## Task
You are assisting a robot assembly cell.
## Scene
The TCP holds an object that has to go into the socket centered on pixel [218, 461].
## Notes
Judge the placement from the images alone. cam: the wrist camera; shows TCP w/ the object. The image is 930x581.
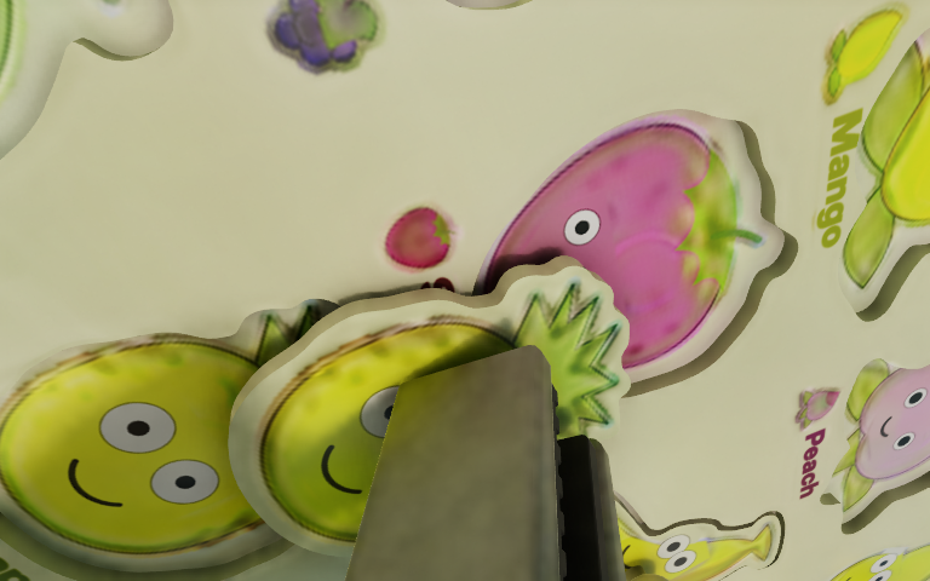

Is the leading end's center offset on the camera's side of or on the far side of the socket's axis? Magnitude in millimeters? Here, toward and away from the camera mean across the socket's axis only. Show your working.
Leading end at (444, 411), socket at (218, 461)
Gap along the axis ≈ 1.9 mm
Pushed straight in, it lands at (442, 402)
Its miss has a component of 28.8 px towards the camera
Scale that way ≈ 4.75 px/mm
Offset = 28.8 / 4.75 = 6.1 mm
Answer: 6.1 mm to the camera's side
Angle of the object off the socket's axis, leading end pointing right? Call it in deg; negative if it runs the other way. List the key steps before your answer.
Leading end at (444, 411)
10 mm back along its center line: (462, 457)
If it were straight, that would be at (460, 458)
The difference has a component of 2.1 px right
At about 6.84 px/mm, that's 2.1 / 6.84 = 0.3 mm
Its back end leans asin(0.3 / 10) = 2° that way, so its leading end points left
Answer: -2
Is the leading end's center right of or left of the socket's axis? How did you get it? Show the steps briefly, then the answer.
Leading end at (444, 411), socket at (218, 461)
Gap along the axis ≈ 1.9 mm
Pushed straight in, it lands at (442, 402)
Its miss has a component of 227.7 px right
Scale that way ≈ 6.62 px/mm
Offset = 227.7 / 6.62 = 34.4 mm
Answer: right
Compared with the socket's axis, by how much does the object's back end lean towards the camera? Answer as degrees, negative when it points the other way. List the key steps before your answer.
Leading end at (444, 411)
10 mm back along its center line: (462, 457)
If it were straight, that would be at (460, 458)
The difference has a component of 0.3 px towards the camera
At about 5.01 px/mm, that's 0.3 / 5.01 = 0.1 mm
Its back end leans asin(0.1 / 10) = 1° that way, so its leading end points away from the camera
Answer: 1
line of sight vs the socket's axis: 46°
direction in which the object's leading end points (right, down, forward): [-0.28, -0.49, 0.83]
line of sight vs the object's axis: 44°
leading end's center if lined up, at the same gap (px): (217, 471)
